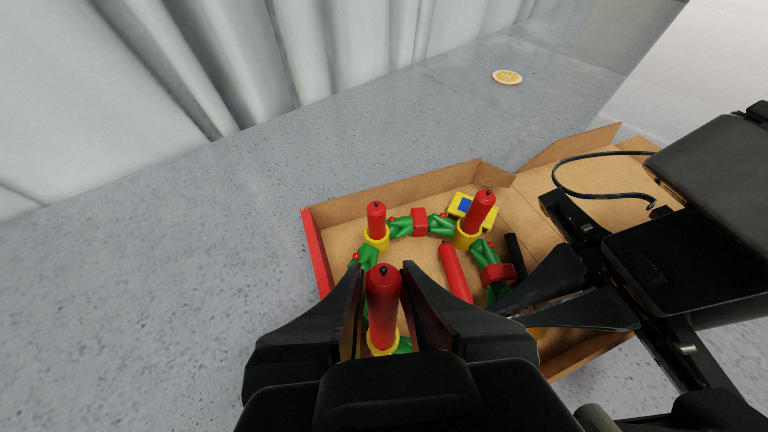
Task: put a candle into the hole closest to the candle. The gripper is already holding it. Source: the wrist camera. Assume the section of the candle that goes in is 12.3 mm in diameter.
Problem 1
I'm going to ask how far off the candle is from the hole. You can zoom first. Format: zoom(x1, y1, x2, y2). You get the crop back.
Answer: zoom(320, 300, 420, 400)
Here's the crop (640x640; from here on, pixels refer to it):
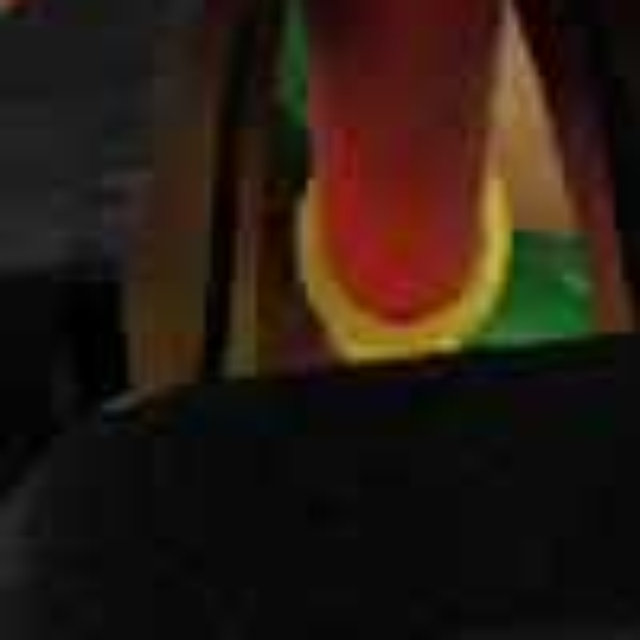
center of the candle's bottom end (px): (399, 265)
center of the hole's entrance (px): (402, 231)
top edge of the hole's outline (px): (403, 141)
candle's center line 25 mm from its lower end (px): (400, 165)
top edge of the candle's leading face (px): (399, 204)
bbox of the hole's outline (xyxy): [320, 142, 485, 326]
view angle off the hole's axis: 8°
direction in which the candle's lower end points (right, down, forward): [-0.01, 0.73, 0.68]
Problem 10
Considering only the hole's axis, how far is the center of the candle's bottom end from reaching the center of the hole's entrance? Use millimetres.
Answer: Hard to tell when looking along the axis: roughly 0 to 17 mm. A side view would help.
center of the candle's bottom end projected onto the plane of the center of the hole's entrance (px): (398, 280)
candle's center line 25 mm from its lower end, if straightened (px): (399, 226)
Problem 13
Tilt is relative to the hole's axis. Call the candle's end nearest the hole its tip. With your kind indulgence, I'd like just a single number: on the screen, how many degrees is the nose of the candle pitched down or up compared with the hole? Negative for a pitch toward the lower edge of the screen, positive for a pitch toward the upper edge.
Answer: -12°
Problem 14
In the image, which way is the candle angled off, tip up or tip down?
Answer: Tip down
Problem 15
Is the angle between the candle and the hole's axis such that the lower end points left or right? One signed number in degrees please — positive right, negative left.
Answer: 0
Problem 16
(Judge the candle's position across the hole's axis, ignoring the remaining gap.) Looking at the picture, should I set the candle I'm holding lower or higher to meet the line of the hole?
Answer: higher
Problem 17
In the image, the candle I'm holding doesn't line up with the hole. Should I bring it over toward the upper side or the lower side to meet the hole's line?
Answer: upper
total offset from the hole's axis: 4.9 mm
